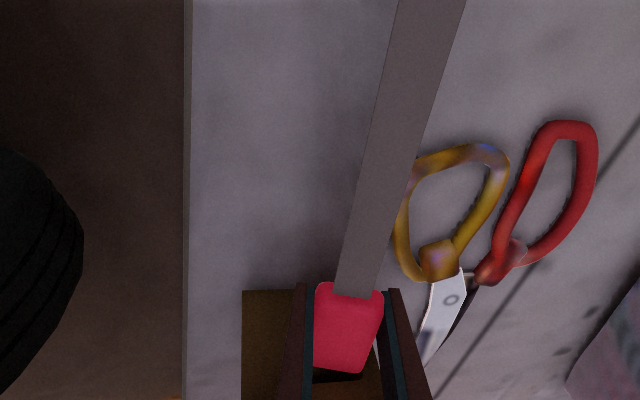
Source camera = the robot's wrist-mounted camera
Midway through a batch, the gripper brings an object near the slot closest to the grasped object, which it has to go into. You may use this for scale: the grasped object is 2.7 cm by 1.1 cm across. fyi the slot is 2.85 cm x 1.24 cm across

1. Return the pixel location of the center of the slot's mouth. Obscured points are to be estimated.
(332, 369)
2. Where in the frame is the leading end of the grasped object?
(334, 360)
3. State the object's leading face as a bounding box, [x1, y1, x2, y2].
[307, 346, 359, 375]
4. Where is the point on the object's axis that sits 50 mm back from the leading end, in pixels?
(348, 306)
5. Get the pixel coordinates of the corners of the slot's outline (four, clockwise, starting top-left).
(300, 359), (358, 355), (364, 379), (303, 384)
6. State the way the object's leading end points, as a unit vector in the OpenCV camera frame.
[-0.08, 0.70, 0.71]
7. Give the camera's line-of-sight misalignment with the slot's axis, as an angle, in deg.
31 degrees
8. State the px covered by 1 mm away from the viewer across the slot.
2.0
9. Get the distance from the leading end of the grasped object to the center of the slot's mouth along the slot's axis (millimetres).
1.4 mm
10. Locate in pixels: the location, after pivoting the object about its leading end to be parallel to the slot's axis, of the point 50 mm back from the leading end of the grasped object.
(351, 291)
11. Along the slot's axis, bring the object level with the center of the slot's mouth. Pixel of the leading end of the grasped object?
(333, 362)
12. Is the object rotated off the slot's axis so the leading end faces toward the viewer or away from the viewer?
Away
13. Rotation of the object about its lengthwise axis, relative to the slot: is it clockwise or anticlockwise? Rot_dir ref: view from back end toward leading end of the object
Clockwise
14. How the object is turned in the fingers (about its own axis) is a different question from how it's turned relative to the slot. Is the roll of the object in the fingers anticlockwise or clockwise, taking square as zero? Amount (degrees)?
Clockwise, 6 degrees
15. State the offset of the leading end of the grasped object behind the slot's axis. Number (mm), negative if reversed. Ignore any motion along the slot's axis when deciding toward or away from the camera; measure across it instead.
3.8
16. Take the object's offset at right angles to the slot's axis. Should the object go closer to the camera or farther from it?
Closer
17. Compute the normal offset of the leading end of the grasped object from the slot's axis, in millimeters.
3.8 mm
